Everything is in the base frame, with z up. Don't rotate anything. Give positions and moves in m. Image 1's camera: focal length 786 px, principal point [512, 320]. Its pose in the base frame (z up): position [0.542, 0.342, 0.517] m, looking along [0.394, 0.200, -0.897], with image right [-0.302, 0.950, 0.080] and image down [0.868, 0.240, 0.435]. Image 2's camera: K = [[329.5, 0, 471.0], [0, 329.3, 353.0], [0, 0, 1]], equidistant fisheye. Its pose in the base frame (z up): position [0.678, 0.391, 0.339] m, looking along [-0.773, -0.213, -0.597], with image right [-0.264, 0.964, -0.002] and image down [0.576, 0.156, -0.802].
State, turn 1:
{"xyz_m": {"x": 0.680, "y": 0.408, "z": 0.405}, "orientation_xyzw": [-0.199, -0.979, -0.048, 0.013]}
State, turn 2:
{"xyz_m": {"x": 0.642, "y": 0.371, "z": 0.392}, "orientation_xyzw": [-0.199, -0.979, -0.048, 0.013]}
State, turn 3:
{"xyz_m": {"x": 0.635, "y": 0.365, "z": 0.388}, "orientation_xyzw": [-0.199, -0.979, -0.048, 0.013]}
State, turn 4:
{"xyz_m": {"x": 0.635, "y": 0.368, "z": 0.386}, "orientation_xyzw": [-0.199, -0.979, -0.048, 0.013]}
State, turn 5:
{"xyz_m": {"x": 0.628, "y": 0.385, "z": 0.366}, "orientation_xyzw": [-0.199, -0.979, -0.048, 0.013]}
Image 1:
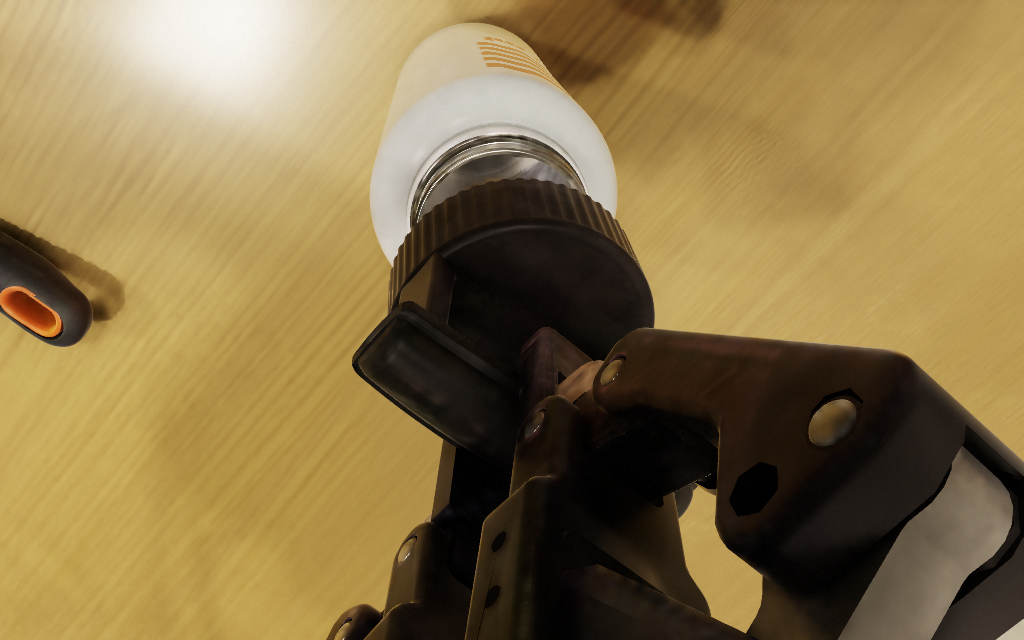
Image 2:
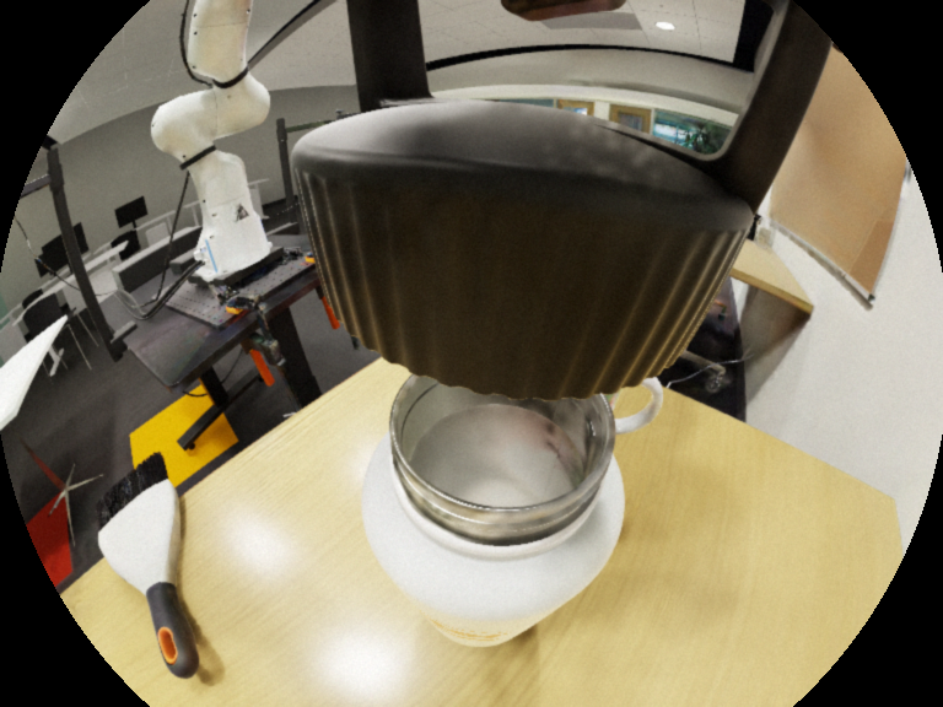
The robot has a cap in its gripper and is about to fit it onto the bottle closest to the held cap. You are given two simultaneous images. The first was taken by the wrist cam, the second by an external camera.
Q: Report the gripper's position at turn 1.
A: {"x": 0.680, "y": 0.408, "z": 0.405}

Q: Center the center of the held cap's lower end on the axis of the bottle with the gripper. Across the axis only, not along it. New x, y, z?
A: {"x": 0.628, "y": 0.385, "z": 0.366}

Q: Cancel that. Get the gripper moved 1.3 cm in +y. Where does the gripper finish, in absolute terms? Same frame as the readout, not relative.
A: {"x": 0.628, "y": 0.398, "z": 0.366}
